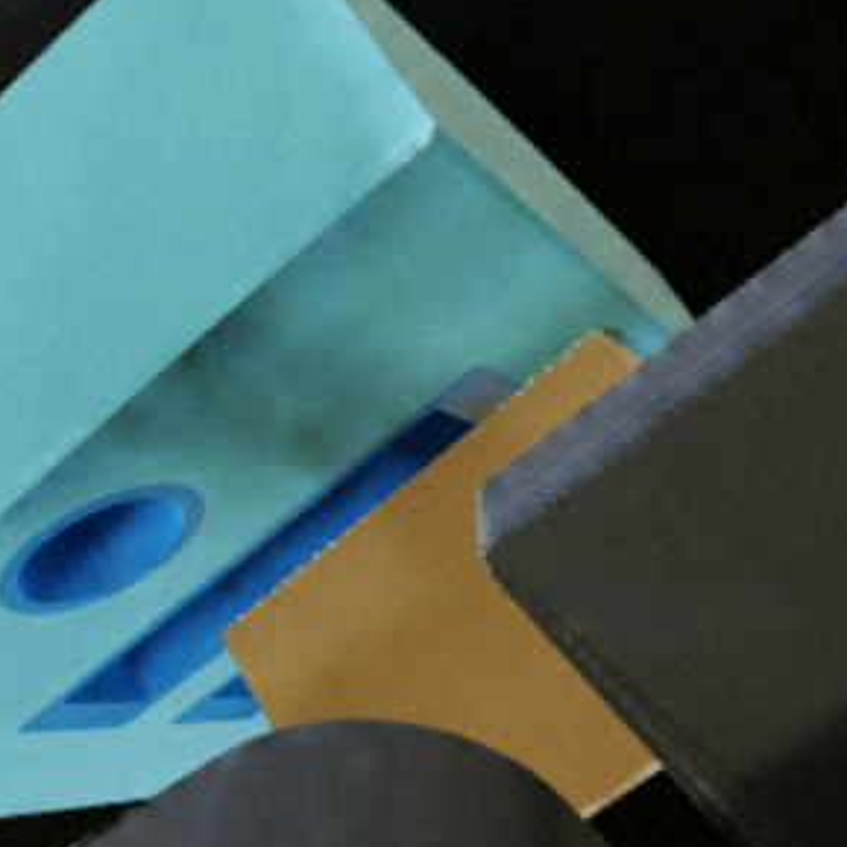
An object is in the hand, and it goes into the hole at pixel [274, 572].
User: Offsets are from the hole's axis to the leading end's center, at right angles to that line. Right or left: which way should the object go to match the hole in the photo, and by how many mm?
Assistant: Left, 16.6 mm

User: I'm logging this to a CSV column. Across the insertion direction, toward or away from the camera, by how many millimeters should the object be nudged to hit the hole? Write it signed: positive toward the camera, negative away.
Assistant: -4.7

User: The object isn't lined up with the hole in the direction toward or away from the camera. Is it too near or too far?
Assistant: Too near

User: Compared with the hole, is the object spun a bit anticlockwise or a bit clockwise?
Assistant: anticlockwise

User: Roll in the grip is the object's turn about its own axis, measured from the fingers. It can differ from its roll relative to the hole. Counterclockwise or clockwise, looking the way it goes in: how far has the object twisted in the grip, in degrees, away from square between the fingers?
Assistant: counterclockwise, 2 degrees

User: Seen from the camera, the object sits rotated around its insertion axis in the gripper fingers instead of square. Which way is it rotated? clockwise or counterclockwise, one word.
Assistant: counterclockwise
